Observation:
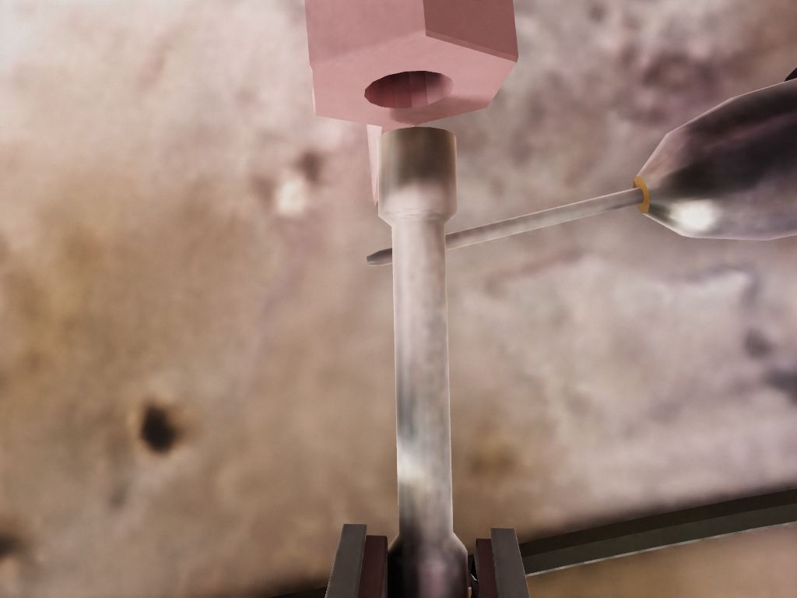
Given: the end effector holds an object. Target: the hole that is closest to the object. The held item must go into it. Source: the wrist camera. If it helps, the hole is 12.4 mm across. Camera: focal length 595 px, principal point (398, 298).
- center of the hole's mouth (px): (409, 90)
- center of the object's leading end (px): (416, 139)
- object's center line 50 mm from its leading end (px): (424, 474)
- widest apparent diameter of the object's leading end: 79 px
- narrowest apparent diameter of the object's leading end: 25 px
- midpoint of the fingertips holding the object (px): (428, 582)
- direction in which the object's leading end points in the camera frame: [-0.02, -1.00, 0.04]
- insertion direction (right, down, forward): [-0.09, -0.99, 0.06]
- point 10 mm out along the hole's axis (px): (415, 161)
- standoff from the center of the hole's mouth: 4.7 mm
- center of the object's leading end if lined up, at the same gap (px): (412, 123)
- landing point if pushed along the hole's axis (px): (413, 109)

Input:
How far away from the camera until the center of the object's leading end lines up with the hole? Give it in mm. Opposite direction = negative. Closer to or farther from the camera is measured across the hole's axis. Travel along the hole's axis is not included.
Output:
-7.2

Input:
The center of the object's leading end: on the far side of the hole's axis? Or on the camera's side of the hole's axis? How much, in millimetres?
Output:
far side, 7.2 mm

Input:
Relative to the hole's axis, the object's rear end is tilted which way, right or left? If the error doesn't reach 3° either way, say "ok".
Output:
left

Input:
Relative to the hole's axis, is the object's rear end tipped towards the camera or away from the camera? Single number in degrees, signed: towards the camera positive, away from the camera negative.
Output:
-1
